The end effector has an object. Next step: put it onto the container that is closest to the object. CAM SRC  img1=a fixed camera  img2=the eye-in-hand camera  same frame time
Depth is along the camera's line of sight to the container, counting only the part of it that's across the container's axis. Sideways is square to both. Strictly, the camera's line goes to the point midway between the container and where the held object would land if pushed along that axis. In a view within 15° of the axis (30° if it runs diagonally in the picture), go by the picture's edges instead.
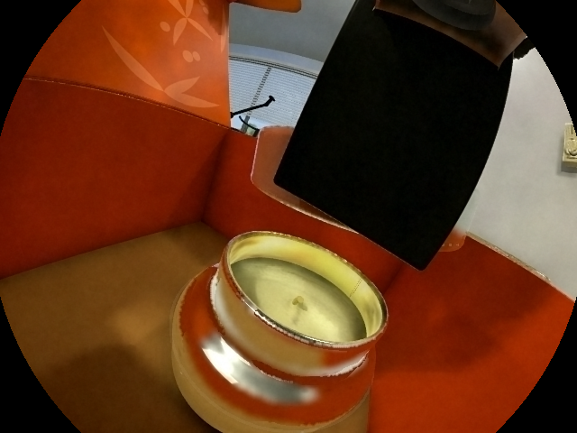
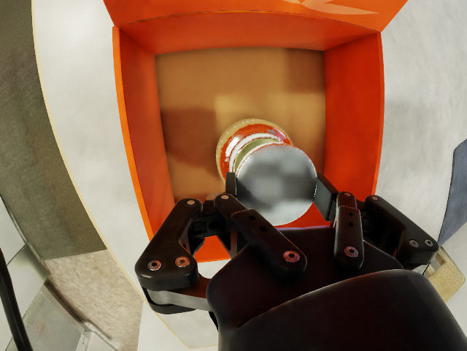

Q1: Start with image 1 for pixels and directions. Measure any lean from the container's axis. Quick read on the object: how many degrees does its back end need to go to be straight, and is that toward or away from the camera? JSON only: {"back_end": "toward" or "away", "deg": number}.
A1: {"back_end": "away", "deg": 7}
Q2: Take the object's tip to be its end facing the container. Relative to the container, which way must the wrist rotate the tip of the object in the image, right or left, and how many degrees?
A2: Left, 8 degrees
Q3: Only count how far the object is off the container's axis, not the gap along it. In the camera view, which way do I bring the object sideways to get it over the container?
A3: To the left
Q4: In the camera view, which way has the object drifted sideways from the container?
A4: To the right
